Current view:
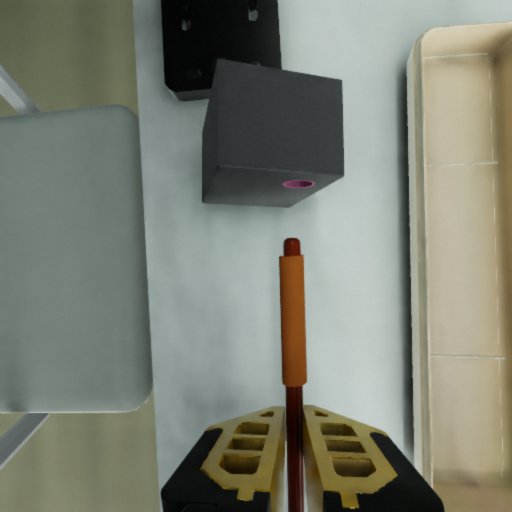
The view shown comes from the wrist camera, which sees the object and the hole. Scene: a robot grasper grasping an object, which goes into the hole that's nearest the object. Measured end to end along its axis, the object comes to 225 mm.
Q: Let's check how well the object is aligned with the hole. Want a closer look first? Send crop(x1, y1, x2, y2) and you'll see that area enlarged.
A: crop(200, 160, 390, 350)
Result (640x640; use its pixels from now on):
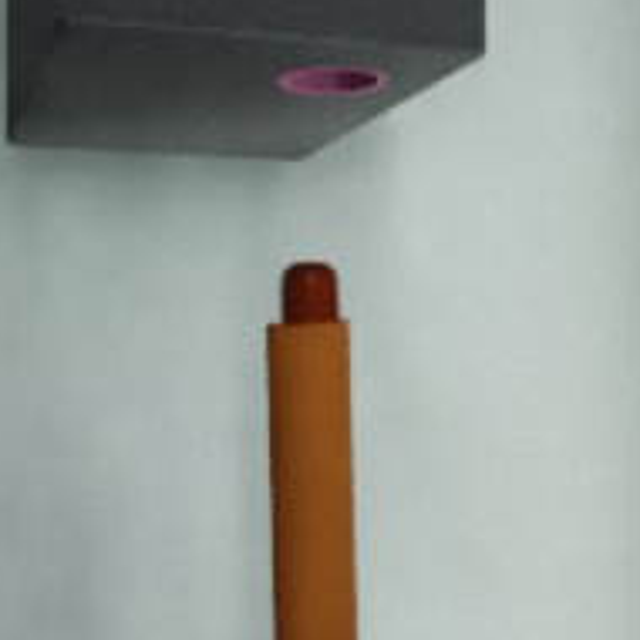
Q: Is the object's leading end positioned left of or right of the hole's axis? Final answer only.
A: Left
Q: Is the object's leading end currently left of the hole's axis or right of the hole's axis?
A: Left
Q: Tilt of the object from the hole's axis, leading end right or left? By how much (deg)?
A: 0°
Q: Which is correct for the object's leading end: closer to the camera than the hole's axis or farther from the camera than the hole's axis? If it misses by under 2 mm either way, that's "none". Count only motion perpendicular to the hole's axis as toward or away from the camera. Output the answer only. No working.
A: Closer
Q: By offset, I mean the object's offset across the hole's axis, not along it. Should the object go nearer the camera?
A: No
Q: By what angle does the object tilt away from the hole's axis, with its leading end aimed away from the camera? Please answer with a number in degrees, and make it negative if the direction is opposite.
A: -3
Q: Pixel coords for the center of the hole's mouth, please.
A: (331, 81)
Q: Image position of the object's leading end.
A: (308, 261)
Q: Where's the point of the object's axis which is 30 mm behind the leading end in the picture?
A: (312, 505)
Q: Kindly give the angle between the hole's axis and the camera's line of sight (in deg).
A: 74°
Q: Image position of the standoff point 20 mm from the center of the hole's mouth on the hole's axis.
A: (334, 237)
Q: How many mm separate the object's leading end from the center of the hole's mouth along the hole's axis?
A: 23.4 mm
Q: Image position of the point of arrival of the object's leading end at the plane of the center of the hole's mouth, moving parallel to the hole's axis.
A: (306, 74)
